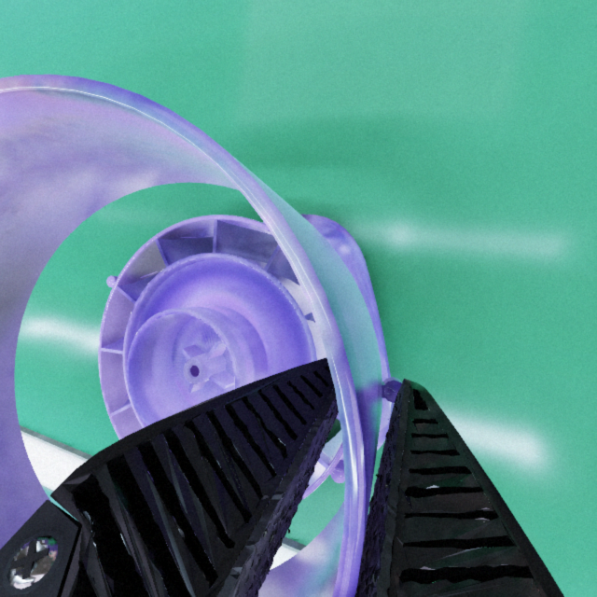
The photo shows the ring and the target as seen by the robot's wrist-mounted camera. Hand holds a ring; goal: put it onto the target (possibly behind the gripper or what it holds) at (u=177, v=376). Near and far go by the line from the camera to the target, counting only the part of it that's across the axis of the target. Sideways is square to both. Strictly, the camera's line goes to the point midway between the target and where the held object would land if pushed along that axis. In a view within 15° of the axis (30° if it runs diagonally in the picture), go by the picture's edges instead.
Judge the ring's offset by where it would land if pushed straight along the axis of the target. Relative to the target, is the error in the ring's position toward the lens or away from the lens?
Toward the lens

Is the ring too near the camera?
Yes

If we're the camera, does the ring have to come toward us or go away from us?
away from us

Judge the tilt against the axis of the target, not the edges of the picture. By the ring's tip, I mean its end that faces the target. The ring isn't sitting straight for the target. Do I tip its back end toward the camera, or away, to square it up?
Away
